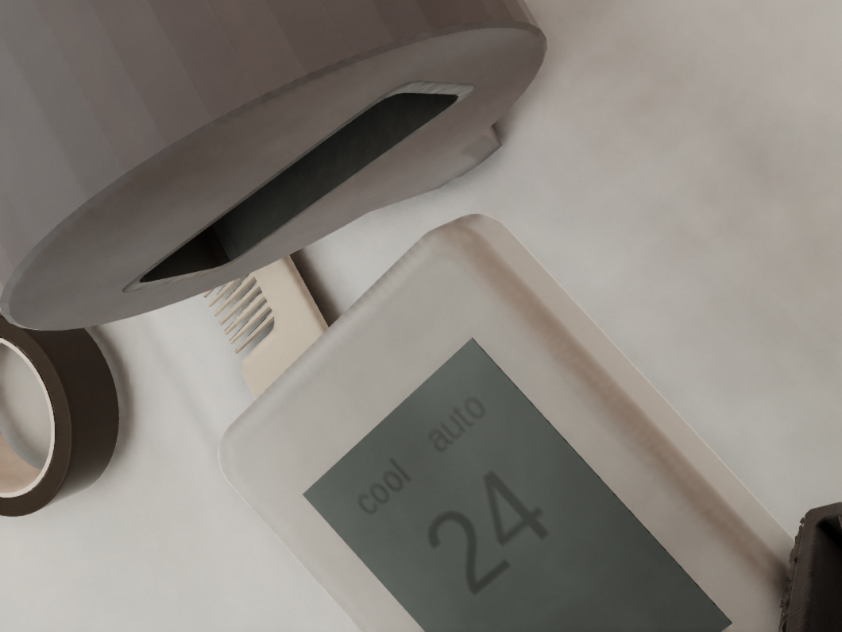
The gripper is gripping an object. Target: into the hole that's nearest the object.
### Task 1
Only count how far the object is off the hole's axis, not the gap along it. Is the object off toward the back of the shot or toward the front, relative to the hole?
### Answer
Toward the front

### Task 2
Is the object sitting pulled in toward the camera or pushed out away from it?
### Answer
Pulled in toward the camera, 14.7 mm.

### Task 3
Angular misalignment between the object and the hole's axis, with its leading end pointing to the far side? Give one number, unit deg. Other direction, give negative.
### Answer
-1

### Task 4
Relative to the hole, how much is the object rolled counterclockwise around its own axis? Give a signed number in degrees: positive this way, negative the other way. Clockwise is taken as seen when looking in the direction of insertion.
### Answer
-7

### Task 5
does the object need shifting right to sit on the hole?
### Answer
yes

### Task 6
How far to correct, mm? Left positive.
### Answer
-3.6 mm

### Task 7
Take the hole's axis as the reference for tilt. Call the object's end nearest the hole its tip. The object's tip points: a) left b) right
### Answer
a

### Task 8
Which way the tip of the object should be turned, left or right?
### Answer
It should be turned to the right.

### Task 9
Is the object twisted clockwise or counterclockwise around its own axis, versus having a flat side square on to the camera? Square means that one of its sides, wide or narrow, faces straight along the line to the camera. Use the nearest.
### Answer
Counterclockwise
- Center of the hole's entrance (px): (297, 190)
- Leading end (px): (341, 323)
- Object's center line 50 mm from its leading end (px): (583, 590)
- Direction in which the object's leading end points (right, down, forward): [-0.68, -0.74, 0.04]
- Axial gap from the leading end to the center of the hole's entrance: 23.3 mm
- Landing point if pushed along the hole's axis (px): (263, 180)
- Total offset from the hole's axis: 15.2 mm
